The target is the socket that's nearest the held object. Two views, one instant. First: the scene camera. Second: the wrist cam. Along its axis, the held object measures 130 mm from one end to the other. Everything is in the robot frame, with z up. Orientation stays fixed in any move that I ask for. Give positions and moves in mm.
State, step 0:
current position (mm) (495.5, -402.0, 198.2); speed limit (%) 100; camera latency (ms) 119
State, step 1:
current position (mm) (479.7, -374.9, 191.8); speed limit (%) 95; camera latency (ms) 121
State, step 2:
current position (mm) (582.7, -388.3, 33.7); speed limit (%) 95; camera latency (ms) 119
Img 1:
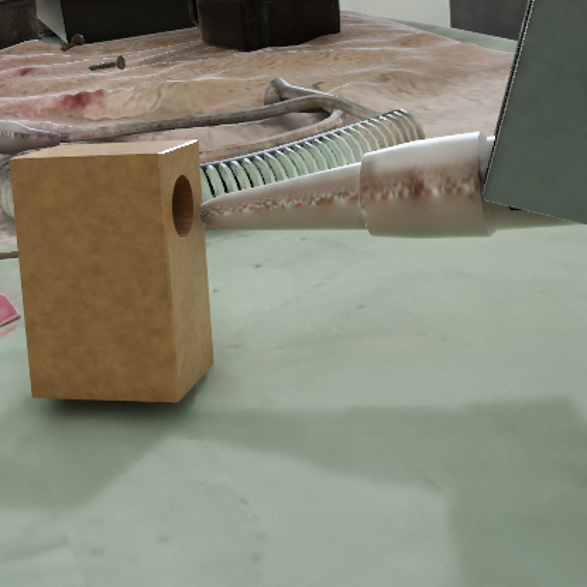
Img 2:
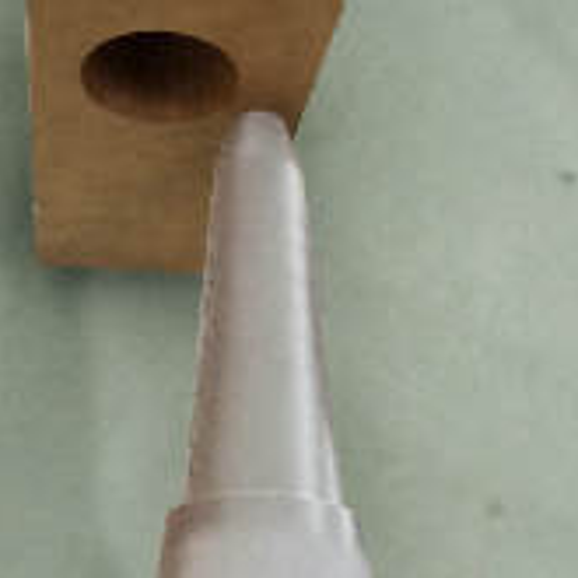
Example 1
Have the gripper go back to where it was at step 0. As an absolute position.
(495.5, -402.0, 198.2)
